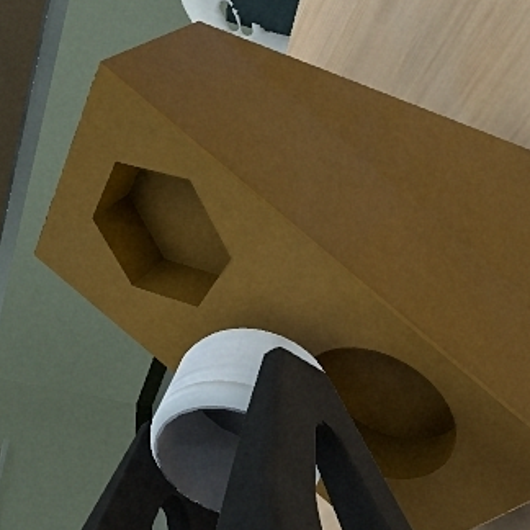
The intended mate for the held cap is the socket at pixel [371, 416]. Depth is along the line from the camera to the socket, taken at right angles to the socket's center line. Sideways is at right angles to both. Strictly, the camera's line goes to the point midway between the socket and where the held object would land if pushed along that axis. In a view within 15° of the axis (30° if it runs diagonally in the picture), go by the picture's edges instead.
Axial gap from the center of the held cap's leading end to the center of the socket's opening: 8 mm
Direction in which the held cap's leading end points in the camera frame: [0.21, -0.57, 0.80]

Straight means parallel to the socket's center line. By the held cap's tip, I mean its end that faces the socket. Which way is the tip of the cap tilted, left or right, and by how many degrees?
Left, 14 degrees
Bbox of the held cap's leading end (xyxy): [183, 324, 333, 441]

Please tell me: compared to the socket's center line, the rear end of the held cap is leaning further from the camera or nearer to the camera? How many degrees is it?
6° nearer

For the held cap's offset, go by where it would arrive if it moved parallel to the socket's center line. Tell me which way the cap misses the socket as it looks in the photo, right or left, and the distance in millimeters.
Left, 23 millimeters
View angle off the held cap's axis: 44°
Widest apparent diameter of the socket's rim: 172 px
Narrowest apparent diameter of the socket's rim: 116 px
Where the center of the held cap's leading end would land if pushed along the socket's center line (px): (274, 364)
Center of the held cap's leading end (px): (256, 386)
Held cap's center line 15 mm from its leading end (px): (239, 438)
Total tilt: 15°
